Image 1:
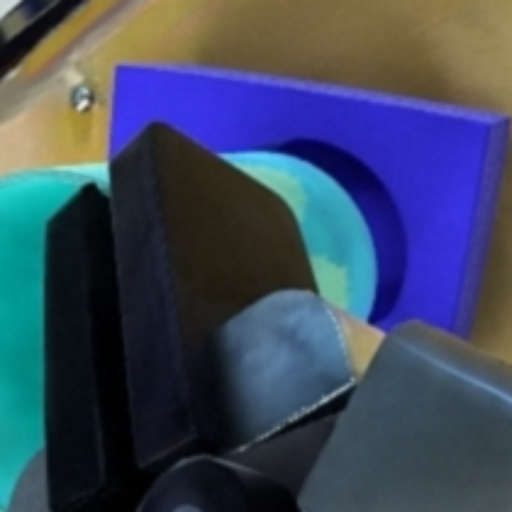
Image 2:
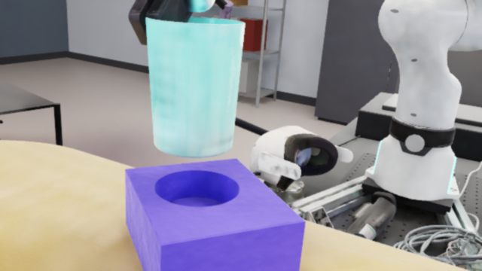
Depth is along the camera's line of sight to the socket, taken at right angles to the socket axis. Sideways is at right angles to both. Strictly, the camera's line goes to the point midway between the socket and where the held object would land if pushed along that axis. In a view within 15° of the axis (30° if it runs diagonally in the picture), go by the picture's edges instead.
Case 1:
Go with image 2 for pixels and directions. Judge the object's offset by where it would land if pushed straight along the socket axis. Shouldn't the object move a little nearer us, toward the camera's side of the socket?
Yes

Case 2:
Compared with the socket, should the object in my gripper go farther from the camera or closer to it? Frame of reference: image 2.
It should go closer to the camera.

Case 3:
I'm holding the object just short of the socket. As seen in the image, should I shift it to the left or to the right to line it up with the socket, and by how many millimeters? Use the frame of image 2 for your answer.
To the right, 3.1 mm
